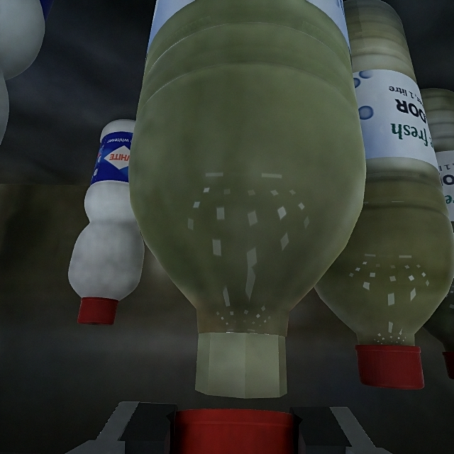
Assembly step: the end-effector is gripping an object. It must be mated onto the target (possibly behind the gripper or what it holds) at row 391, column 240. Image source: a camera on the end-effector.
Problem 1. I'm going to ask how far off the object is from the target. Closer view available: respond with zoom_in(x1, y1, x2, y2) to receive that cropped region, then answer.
zoom_in(120, 244, 330, 454)
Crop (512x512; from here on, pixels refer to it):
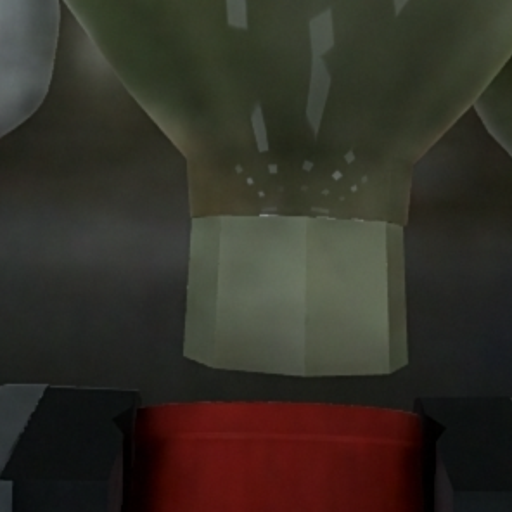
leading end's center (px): [277, 414]
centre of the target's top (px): [294, 360]
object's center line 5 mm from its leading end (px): [276, 470]
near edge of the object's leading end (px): [274, 401]
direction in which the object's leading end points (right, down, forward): [0.02, -0.82, 0.58]
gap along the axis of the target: 5.0 mm
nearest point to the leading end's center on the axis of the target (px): [293, 411]
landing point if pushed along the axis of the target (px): [278, 362]
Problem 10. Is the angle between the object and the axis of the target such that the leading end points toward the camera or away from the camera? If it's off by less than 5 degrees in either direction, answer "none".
away
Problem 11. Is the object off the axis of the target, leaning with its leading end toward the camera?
no
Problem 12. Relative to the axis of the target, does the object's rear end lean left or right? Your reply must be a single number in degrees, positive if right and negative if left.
1
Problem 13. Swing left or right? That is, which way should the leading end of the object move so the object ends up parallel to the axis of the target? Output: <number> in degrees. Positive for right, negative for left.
1
